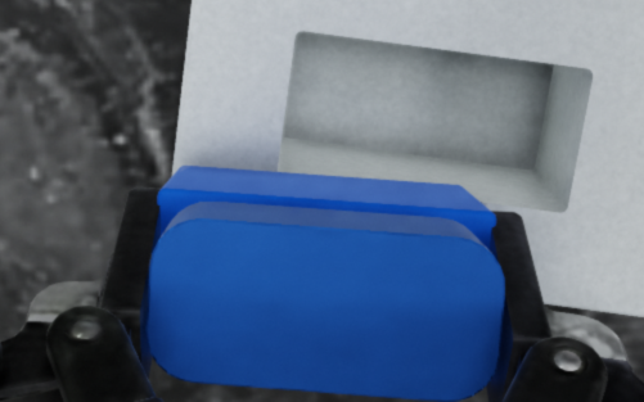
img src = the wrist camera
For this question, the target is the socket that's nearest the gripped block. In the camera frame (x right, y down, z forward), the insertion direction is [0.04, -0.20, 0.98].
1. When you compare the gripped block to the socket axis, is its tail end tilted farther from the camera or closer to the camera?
Closer
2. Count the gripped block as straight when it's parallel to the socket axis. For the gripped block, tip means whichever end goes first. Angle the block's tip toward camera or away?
toward
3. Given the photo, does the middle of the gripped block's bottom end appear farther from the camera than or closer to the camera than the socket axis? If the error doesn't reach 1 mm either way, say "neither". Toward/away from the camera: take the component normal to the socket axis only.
Farther
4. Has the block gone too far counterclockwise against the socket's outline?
Yes
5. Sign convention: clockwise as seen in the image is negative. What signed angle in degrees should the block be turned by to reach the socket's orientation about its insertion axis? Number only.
-4
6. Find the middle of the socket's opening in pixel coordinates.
[432, 123]
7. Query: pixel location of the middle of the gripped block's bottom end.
[316, 245]
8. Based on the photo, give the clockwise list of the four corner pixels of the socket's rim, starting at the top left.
[296, 30], [594, 69], [566, 213], [276, 174]
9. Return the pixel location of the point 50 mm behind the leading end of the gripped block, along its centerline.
[323, 299]
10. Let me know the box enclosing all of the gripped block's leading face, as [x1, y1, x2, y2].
[169, 164, 464, 325]
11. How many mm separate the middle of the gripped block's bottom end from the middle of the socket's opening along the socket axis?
Unclear from nearly end-on: roughly 0 to 10 mm. A side view would help.
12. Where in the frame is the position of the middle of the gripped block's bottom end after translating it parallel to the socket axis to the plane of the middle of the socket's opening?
[316, 240]
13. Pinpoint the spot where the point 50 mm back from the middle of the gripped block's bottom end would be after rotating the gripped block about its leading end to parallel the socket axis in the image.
[318, 340]
